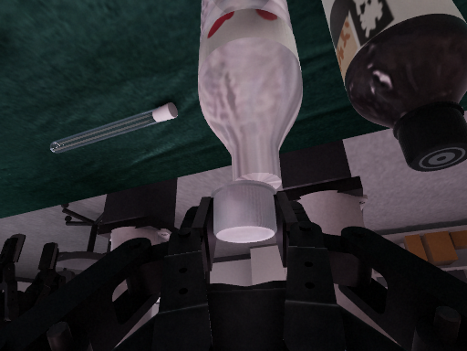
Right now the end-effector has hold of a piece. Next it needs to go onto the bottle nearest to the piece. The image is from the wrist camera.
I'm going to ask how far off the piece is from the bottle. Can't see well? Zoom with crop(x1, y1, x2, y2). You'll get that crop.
crop(160, 140, 280, 260)
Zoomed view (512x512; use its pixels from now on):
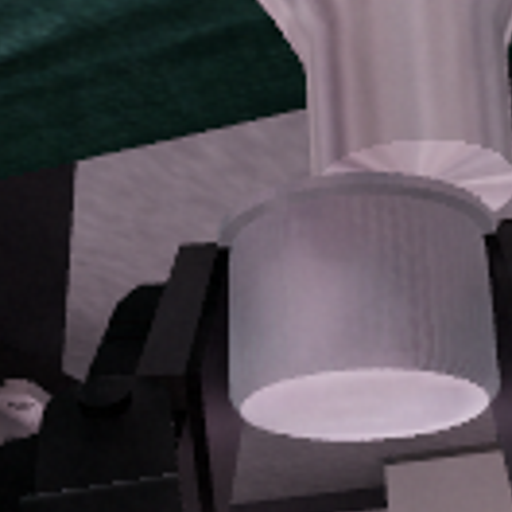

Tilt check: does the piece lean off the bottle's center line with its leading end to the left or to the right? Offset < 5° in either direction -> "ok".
ok
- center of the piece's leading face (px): (356, 233)
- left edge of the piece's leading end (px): (219, 242)
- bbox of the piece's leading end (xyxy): [218, 171, 494, 285]
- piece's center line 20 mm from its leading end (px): (363, 390)
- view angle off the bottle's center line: 64°
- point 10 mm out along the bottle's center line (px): (421, 264)
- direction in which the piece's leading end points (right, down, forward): [-0.03, -0.88, 0.46]
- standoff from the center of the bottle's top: 5.5 mm
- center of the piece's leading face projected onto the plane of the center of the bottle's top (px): (354, 194)
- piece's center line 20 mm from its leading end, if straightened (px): (364, 390)
